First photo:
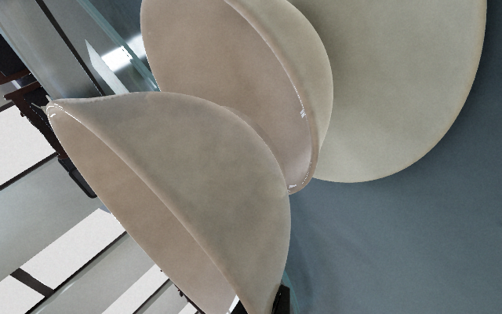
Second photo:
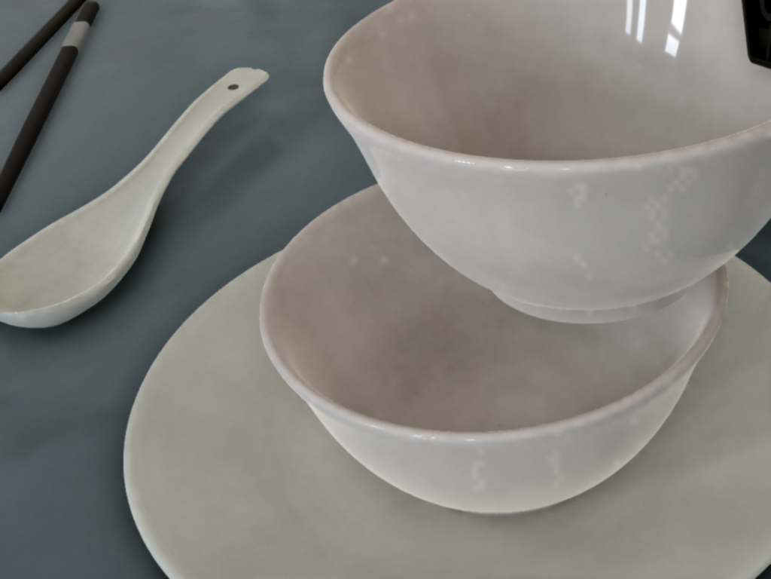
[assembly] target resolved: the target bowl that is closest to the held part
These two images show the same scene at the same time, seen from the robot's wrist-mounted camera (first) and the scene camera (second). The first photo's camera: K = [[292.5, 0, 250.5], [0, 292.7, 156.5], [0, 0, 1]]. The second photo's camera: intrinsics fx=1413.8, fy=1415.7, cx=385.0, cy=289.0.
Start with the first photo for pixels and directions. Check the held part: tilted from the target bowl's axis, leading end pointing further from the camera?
yes

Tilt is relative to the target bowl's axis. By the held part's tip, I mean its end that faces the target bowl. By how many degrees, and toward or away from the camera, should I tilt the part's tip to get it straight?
5 degrees, toward the camera.

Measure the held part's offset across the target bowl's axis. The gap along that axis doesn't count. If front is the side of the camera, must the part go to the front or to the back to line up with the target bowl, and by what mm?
To the back, 1.0 mm.

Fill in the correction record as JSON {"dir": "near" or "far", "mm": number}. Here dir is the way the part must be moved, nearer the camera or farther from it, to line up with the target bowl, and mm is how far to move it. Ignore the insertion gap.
{"dir": "far", "mm": 1.0}
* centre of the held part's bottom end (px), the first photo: (242, 152)
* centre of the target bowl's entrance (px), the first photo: (217, 106)
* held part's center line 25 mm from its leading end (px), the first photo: (204, 185)
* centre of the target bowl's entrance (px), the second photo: (488, 279)
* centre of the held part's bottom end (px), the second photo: (591, 263)
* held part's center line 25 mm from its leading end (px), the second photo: (587, 168)
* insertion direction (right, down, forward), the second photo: [0.13, 0.79, 0.59]
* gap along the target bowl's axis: 0.54 cm
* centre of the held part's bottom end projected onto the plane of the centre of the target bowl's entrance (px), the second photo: (592, 282)
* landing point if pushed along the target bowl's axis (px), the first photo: (249, 146)

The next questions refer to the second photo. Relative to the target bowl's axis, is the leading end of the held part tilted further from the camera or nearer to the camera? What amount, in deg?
5° nearer

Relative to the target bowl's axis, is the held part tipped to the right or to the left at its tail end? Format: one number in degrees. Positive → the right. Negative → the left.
1
